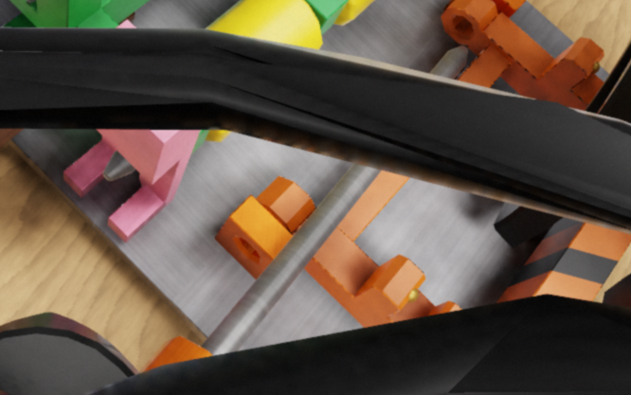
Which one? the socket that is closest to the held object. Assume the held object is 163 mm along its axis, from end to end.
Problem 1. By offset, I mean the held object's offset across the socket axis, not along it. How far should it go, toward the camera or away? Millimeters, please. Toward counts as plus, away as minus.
-2.8 mm

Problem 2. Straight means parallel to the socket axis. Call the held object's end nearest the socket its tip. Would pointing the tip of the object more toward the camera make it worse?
No

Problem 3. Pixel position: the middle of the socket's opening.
[460, 27]

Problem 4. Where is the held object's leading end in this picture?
[463, 49]

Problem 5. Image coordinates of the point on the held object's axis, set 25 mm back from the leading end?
[423, 99]

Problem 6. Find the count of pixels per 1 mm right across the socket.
3.5

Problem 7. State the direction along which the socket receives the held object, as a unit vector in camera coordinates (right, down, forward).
[0.65, -0.61, 0.45]

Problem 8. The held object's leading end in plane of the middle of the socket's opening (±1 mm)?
No

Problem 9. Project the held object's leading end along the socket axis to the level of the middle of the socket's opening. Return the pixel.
[478, 33]
